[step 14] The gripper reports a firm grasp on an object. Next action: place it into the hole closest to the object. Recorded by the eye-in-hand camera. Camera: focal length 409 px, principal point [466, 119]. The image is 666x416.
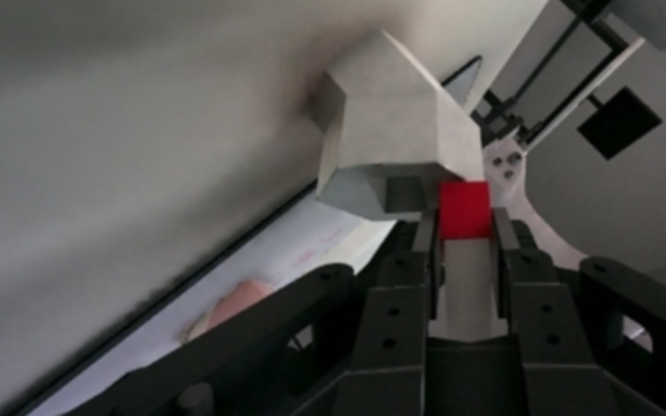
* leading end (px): [462, 199]
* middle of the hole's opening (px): [400, 196]
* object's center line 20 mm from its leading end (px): [464, 250]
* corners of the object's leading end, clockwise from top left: [439, 181], [488, 180], [482, 214], [441, 215]
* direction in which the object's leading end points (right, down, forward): [-0.04, -0.85, 0.53]
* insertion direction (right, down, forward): [-0.06, -0.85, 0.53]
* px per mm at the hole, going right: 2.6
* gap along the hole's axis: 1.4 mm
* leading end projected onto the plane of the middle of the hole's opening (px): [462, 196]
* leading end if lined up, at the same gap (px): [400, 199]

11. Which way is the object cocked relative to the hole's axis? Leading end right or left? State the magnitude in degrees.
1° right

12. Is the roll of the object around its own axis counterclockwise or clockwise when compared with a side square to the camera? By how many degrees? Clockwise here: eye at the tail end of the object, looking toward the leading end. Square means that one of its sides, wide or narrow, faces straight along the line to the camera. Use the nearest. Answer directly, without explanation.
2° clockwise
